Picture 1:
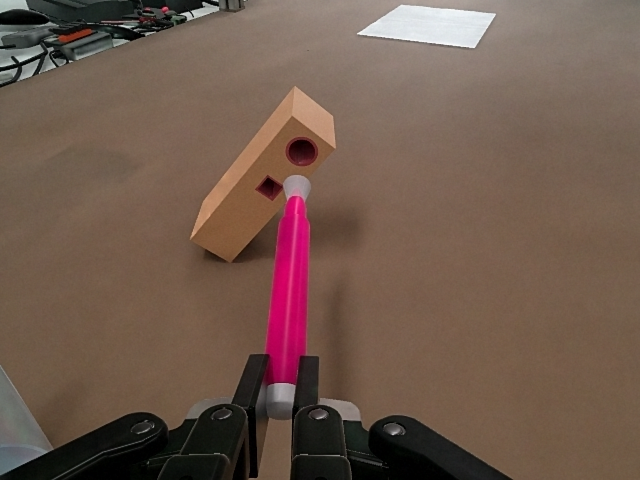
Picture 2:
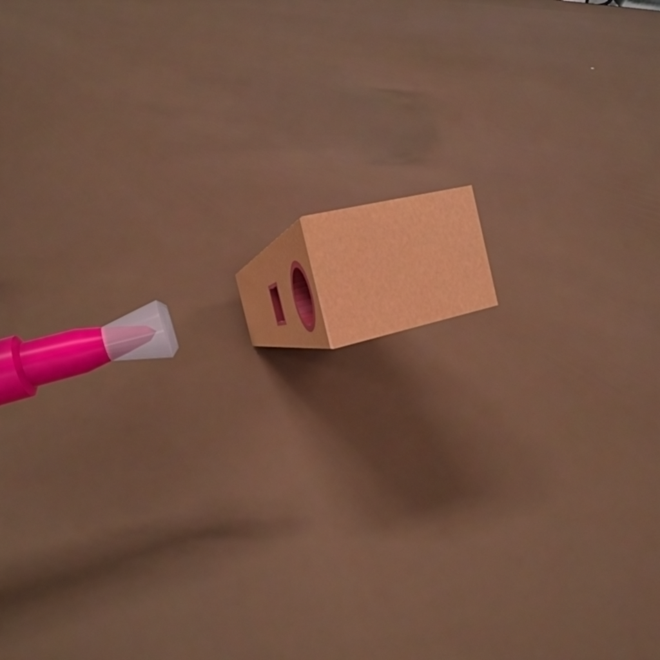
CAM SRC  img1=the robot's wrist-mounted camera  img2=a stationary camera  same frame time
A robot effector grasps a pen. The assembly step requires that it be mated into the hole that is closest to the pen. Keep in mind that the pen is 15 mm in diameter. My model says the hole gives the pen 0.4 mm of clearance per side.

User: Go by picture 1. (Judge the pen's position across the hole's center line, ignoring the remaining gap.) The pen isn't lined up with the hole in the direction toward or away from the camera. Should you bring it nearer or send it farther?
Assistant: Nearer
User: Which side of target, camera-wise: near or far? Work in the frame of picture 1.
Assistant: Far.
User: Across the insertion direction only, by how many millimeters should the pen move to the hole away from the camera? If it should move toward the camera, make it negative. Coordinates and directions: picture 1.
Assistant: -2 mm
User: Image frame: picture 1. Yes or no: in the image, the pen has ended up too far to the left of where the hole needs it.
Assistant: Yes
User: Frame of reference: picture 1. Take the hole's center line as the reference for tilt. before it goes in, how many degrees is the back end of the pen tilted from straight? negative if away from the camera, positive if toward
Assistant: -4°
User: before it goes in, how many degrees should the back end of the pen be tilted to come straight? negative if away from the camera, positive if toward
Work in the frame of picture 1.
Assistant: +4°
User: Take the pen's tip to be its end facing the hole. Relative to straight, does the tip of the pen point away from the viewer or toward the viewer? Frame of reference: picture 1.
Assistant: toward
